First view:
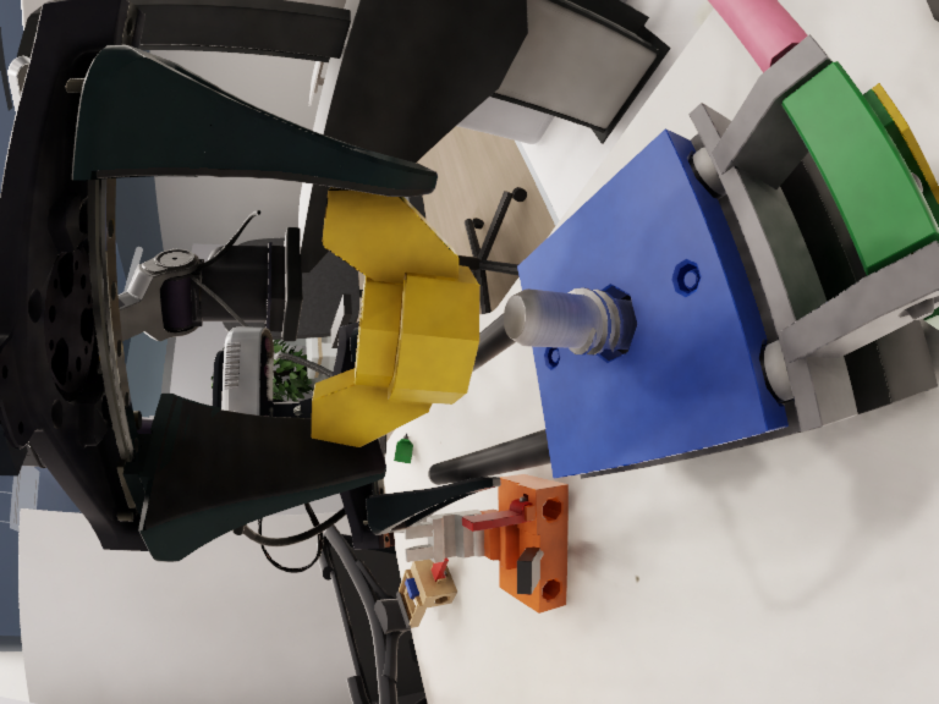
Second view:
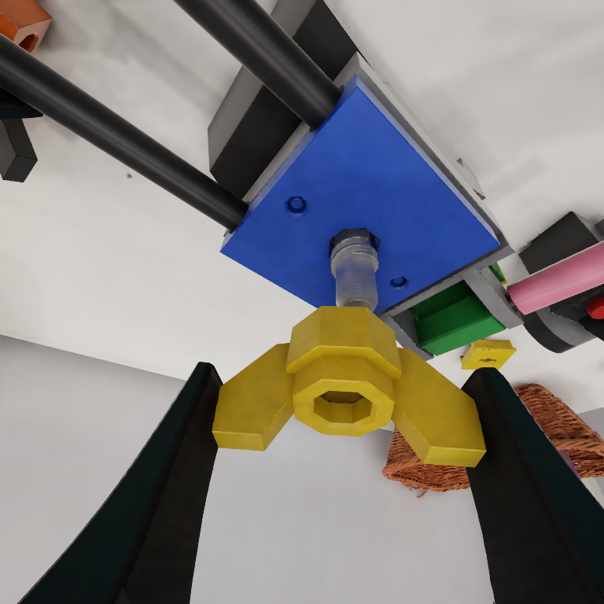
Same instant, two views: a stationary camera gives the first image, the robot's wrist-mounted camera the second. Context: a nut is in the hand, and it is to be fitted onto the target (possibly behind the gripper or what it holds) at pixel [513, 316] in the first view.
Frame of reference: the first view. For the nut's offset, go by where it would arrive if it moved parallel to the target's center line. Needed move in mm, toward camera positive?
2.2 mm
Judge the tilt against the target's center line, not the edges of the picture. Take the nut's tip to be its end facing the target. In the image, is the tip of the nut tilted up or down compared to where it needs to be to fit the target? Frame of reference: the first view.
down
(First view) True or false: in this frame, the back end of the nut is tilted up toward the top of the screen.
True
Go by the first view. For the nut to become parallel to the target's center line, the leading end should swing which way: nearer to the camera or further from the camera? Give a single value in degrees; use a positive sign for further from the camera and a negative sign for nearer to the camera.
11.2
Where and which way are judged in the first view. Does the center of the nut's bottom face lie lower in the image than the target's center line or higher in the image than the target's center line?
lower
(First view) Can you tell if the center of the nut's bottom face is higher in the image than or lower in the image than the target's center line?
lower
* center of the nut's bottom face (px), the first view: [462, 336]
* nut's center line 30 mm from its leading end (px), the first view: [347, 324]
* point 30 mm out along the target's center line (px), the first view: [408, 310]
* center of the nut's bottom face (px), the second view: [341, 342]
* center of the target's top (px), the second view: [357, 310]
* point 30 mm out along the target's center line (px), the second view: [362, 384]
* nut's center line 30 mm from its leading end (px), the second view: [342, 421]
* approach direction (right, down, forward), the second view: [0.06, -0.77, 0.63]
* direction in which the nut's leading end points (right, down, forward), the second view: [0.09, -0.63, 0.77]
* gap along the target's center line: 14.0 mm
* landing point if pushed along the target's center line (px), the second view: [340, 311]
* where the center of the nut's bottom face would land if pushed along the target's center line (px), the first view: [508, 337]
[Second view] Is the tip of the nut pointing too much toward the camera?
No
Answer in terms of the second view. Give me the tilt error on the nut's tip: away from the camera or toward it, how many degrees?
Away from the camera, 11.7°
